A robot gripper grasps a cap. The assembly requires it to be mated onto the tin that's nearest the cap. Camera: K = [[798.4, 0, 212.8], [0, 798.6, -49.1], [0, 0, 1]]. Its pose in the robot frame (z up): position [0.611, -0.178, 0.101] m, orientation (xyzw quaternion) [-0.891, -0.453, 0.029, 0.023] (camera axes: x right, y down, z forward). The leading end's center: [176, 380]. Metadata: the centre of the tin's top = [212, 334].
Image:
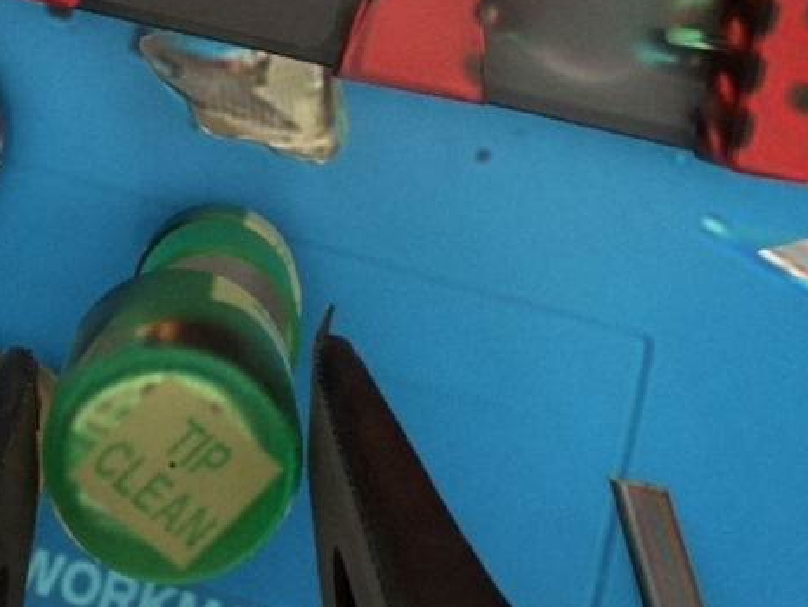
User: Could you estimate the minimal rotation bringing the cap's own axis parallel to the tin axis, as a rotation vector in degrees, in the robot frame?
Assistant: [0, -5, 0]
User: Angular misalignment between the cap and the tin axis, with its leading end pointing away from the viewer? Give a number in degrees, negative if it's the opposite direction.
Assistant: -4
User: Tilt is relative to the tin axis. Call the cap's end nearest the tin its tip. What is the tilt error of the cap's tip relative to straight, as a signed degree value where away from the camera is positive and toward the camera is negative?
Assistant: -4°
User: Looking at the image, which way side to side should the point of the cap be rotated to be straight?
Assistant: Right
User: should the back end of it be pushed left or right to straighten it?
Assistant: left
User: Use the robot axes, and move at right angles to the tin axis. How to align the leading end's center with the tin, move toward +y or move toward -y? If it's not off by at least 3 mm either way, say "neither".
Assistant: +y
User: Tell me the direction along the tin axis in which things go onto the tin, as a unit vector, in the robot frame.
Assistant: [0.00, 0.00, -1.00]
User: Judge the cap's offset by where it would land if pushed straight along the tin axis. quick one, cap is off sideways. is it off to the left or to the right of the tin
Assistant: to the left
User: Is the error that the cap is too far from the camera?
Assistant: Yes
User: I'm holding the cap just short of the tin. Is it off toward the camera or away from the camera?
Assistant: It's off away from the camera.
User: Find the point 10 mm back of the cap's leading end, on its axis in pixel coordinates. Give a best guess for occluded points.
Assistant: [174, 426]
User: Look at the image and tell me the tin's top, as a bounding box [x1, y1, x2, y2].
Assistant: [124, 243, 301, 426]
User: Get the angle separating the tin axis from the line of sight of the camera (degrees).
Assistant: 22°
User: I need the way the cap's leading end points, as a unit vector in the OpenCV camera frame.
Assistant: [-0.02, -0.01, 1.00]
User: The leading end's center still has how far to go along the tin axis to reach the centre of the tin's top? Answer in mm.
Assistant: 13.4 mm
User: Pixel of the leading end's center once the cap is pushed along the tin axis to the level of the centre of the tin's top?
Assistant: [183, 338]
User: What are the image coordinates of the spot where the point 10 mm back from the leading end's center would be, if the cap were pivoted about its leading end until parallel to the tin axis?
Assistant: [170, 420]
